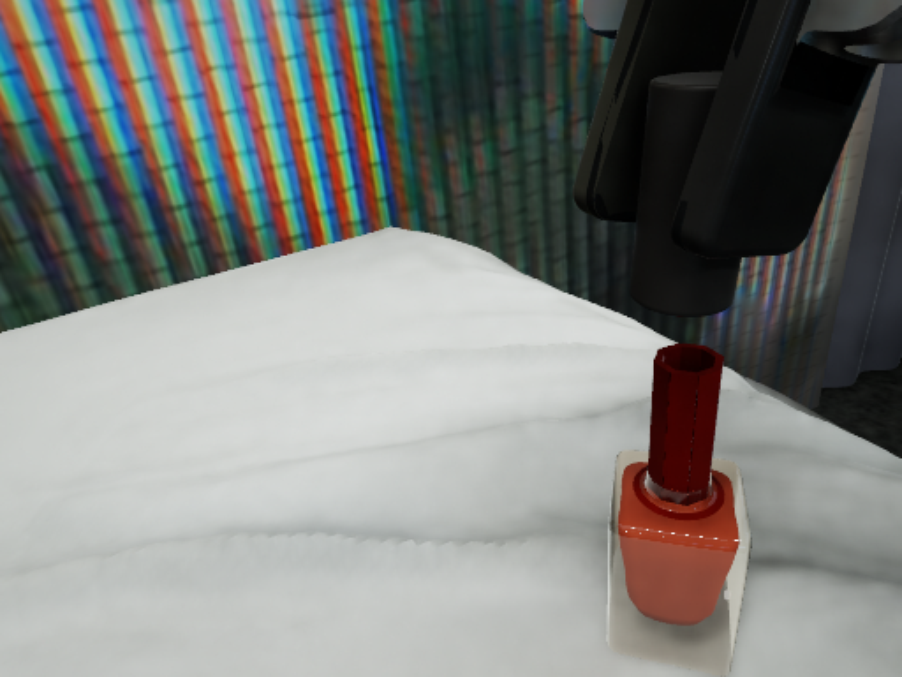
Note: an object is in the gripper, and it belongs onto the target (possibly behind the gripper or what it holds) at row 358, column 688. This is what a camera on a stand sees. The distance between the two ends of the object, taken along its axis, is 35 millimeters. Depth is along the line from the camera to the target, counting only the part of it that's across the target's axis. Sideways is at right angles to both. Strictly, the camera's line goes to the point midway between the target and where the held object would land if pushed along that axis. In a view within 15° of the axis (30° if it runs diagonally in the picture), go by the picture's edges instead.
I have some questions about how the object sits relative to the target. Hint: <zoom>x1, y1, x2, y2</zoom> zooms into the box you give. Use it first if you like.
<zoom>382, 0, 902, 520</zoom>
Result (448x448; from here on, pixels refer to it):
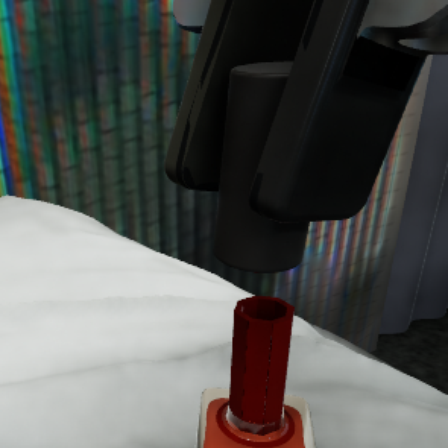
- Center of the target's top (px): (264,309)
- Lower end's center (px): (256,254)
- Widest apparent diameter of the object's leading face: 90 px
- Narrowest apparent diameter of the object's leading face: 35 px
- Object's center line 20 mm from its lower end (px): (270,154)
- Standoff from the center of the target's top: 15.2 mm
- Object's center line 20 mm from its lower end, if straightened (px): (263,154)
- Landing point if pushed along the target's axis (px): (251,319)
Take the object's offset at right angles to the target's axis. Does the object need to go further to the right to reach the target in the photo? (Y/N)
Y
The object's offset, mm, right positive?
-2.3 mm
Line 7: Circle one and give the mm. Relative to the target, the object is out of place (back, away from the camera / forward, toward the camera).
Forward, toward the camera, 4.9 mm
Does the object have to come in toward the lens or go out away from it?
out
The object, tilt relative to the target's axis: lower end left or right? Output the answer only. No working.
Left
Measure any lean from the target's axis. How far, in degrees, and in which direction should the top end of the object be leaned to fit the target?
3.5° to the left
